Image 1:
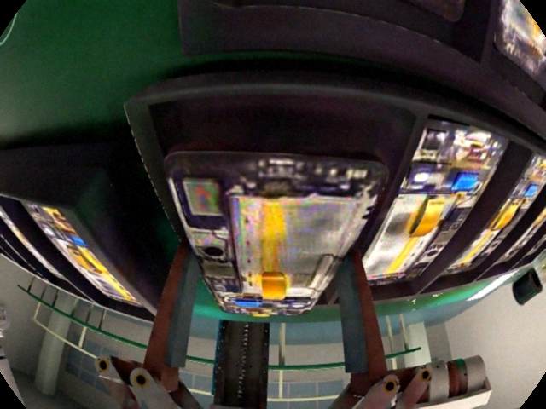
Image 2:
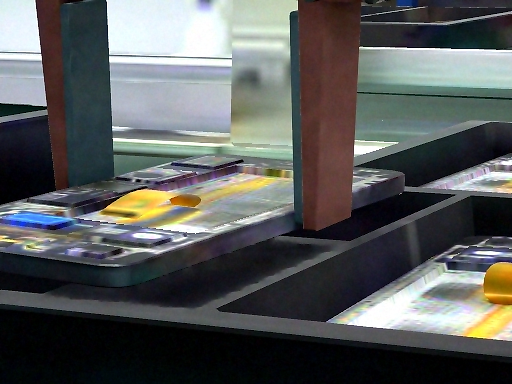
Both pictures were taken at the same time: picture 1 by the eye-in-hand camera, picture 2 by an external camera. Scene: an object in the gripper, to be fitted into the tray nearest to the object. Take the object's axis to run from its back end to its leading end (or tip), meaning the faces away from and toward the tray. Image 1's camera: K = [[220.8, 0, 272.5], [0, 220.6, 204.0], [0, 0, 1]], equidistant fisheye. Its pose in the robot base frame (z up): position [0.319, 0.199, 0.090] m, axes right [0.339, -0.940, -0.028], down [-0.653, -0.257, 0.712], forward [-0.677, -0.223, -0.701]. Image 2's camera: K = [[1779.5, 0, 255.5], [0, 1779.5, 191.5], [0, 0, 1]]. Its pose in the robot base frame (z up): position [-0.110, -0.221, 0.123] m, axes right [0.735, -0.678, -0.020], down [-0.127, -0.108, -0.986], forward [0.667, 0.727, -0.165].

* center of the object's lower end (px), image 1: (268, 268)
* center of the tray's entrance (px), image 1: (279, 255)
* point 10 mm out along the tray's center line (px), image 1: (279, 271)
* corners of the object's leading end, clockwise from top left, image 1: (164, 142), (388, 155), (307, 309), (222, 306)
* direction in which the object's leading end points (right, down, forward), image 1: [0.00, -0.71, 0.70]
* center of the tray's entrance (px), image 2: (204, 232)
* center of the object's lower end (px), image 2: (173, 219)
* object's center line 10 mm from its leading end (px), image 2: (172, 185)
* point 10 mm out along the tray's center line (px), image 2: (203, 198)
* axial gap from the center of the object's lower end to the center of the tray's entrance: 4.5 mm
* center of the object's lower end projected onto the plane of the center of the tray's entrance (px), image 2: (173, 235)
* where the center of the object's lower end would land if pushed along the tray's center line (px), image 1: (269, 261)
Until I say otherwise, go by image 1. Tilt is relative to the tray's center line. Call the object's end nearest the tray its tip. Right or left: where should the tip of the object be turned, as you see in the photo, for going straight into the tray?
right
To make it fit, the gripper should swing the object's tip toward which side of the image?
Right
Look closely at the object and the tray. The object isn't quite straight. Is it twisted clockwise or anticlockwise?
clockwise
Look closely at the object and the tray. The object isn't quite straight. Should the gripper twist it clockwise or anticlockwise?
anticlockwise
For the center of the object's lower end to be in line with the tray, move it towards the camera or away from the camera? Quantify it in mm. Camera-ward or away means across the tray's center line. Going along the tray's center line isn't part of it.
towards, 7.2 mm
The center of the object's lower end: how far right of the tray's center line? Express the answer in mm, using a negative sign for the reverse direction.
-6.0
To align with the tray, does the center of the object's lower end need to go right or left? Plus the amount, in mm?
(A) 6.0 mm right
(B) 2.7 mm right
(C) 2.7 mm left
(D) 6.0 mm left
A
